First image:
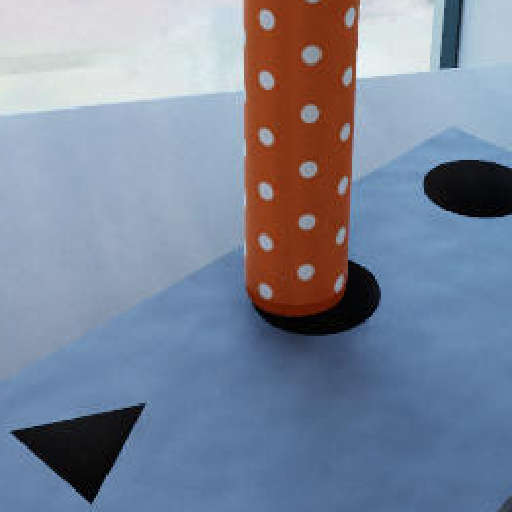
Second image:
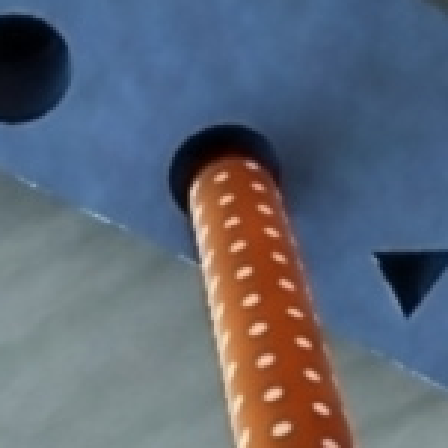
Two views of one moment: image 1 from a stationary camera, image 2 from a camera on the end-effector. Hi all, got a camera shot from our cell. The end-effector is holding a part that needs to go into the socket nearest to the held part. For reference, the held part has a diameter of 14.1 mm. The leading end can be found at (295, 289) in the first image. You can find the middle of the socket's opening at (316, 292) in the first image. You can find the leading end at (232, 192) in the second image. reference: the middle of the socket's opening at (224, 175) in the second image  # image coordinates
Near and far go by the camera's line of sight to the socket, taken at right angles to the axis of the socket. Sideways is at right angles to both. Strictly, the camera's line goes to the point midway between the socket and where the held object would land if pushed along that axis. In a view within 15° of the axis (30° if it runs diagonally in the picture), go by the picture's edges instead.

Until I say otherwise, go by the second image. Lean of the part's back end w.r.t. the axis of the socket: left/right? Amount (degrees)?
Left, 3 degrees
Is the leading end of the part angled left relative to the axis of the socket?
No
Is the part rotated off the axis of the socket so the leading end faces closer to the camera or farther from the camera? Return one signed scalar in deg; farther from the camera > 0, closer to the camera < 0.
1
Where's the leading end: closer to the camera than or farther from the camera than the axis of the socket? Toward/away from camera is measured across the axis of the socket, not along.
Farther
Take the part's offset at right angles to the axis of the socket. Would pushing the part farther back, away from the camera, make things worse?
Yes
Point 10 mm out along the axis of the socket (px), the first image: (316, 234)
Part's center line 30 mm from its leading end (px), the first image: (299, 93)
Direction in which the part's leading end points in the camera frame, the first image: [-0.06, 0.89, 0.46]
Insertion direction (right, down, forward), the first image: [-0.05, 0.86, 0.51]
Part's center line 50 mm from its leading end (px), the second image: (273, 357)
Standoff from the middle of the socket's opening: 1.0 mm
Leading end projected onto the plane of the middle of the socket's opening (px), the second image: (231, 190)
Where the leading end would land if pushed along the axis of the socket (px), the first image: (295, 294)
